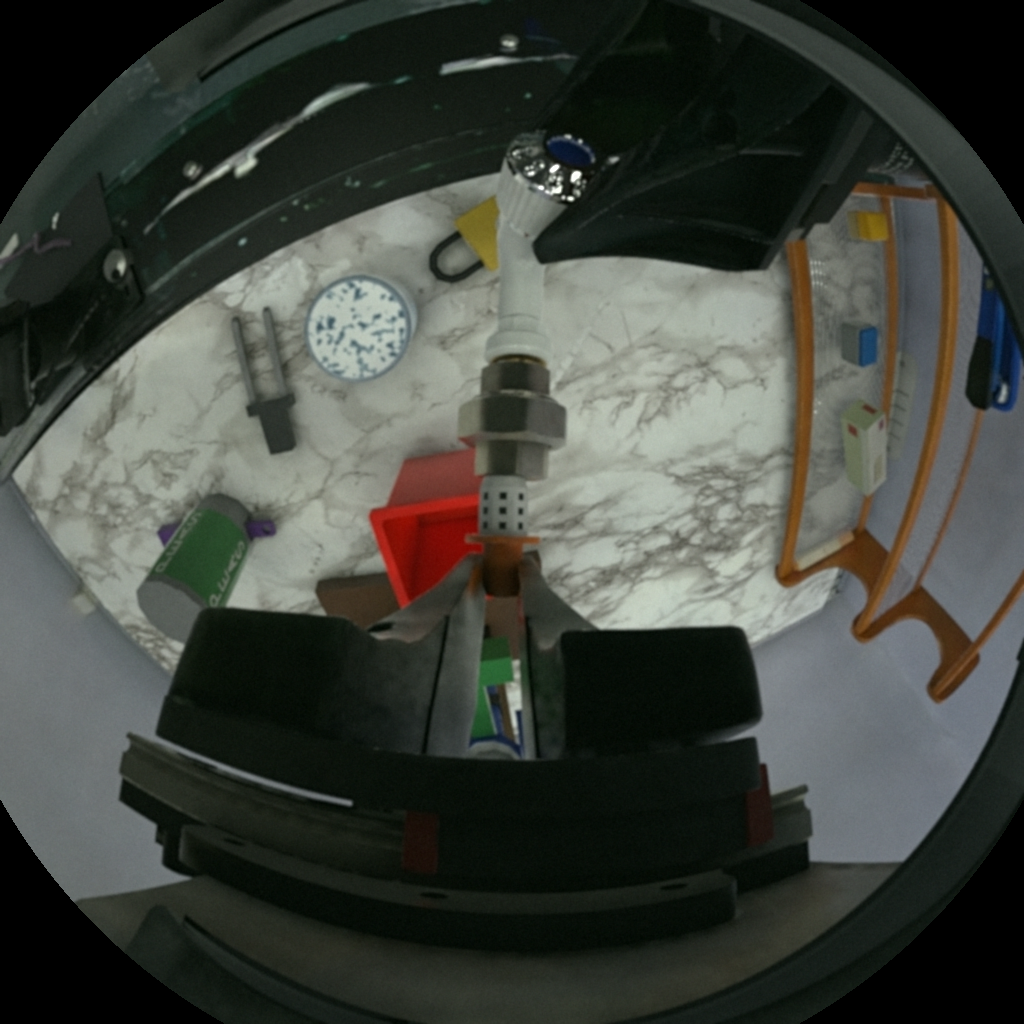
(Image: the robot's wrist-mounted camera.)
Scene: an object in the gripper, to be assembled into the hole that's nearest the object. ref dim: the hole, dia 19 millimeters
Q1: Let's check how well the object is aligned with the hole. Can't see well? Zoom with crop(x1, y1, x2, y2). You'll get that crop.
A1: crop(400, 460, 600, 660)
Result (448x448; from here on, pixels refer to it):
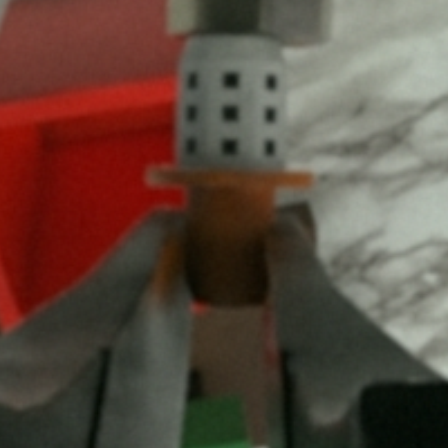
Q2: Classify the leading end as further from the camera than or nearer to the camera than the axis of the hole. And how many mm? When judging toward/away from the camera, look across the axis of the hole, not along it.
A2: Unclear from this view: somewhere between 20 mm nearer and 2 mm further. I'd look again from closer, or from another side.
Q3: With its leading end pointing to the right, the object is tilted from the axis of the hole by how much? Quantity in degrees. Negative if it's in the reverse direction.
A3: -1
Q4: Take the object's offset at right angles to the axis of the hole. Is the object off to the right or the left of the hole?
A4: It's off to the left.
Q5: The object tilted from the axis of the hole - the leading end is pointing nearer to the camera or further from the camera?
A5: further
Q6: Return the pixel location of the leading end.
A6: (234, 41)
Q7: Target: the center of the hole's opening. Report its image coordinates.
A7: (250, 42)
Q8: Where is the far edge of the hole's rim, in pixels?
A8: (249, 46)
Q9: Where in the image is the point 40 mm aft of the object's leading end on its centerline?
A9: (229, 291)
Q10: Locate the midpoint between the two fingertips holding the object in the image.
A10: (229, 202)
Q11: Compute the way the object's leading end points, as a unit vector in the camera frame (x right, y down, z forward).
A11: [0.02, -1.00, 0.05]
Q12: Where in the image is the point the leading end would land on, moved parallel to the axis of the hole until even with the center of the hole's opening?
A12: (234, 38)
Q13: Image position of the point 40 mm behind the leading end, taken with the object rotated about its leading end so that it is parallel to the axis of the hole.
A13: (224, 288)
